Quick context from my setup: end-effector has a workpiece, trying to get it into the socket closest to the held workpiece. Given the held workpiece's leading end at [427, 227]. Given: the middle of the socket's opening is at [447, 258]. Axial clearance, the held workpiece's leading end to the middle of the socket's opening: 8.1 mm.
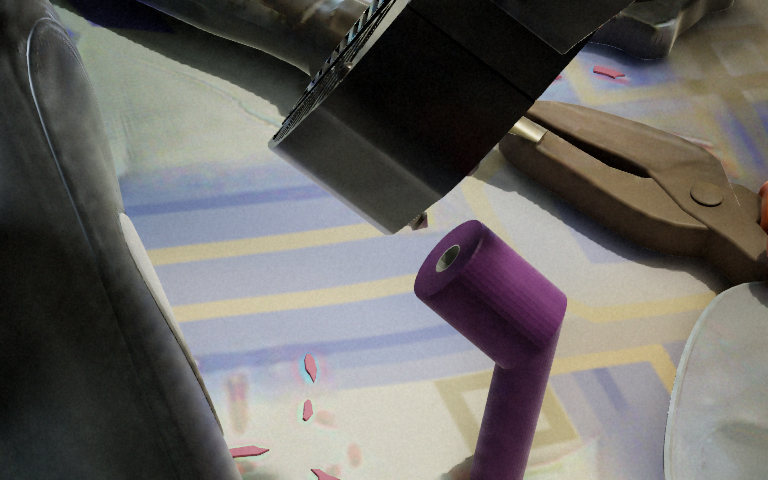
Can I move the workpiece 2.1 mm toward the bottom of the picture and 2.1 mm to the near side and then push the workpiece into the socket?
Not yet. That move goes the wrong way. Tilt the workpiece's tail end 3° toward the top of the picture and 7° to the near side, pivoting on its leading end. Move the workpiece 2.1 mm toward the bottom of the picture and 2.1 mm to the far side. Then push it straight in.

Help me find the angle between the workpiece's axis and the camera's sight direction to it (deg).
77°

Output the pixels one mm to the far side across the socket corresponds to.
1.9

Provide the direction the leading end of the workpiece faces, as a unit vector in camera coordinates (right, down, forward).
[0.78, 0.59, 0.22]

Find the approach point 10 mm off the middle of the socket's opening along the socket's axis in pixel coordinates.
[410, 227]

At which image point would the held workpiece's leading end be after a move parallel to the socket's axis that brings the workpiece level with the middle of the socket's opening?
[457, 252]
